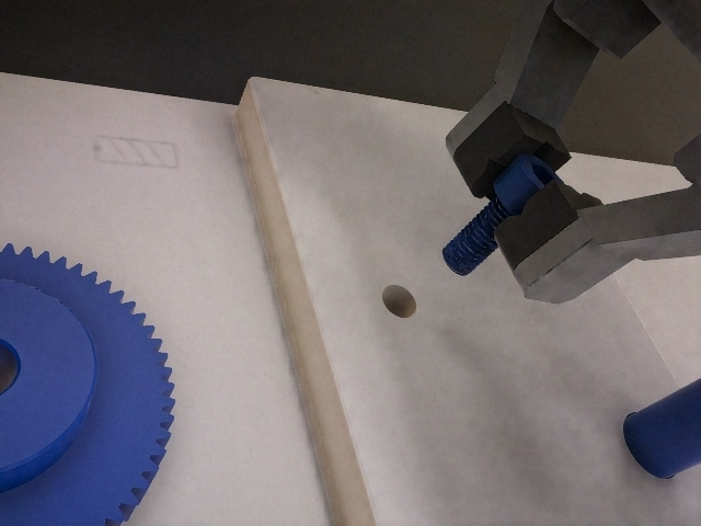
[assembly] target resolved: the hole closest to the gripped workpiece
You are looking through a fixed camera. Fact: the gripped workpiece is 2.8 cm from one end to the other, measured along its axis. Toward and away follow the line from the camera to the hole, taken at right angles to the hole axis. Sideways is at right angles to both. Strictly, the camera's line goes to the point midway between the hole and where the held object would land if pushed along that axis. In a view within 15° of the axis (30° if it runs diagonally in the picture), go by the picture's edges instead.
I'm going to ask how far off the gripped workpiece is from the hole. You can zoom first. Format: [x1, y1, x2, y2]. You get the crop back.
[360, 130, 630, 400]
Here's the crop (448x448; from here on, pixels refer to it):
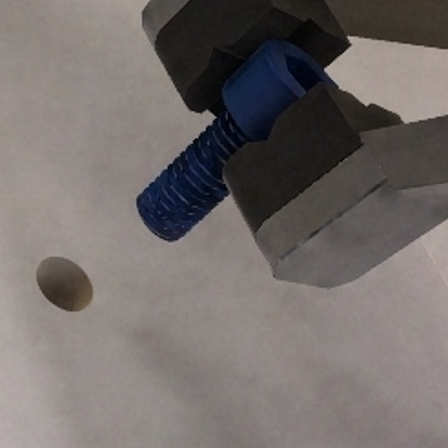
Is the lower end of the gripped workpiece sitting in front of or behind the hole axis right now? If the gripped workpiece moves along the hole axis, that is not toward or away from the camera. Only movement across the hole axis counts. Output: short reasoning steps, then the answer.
Leading end at (157,218), hole at (65,283)
Gap along the axis ≈ 14.9 mm
Pushed straight in, it lands at (103,276)
Its miss has a component of 30.6 px away from the viewer
Scale that way ≈ 4.85 px/mm
Offset = 30.6 / 4.85 = 6.3 mm
Final answer: behind
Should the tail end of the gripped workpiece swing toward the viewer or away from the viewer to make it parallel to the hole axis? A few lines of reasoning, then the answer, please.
Leading end at (157,218)
20 mm back along its center line: (261,124)
If it were straight, that would be at (244,125)
The difference has a component of 13.2 px away from the viewer
At about 4.44 px/mm, that's 13.2 / 4.44 = 3.0 mm
Its tail end leans asin(3.0 / 20) = 9° that way, so its leading end points toward the viewer
Final answer: toward
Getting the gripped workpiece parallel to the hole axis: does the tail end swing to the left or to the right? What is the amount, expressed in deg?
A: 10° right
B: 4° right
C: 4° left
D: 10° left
C
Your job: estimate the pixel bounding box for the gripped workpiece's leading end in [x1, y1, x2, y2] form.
[133, 194, 181, 243]
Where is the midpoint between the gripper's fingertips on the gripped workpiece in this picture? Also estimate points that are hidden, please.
(223,158)
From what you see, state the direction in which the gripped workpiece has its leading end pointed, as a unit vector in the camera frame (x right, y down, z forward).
[-0.54, 0.58, 0.61]
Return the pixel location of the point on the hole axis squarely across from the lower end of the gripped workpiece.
(117,223)
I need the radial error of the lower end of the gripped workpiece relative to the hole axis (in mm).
7.2 mm
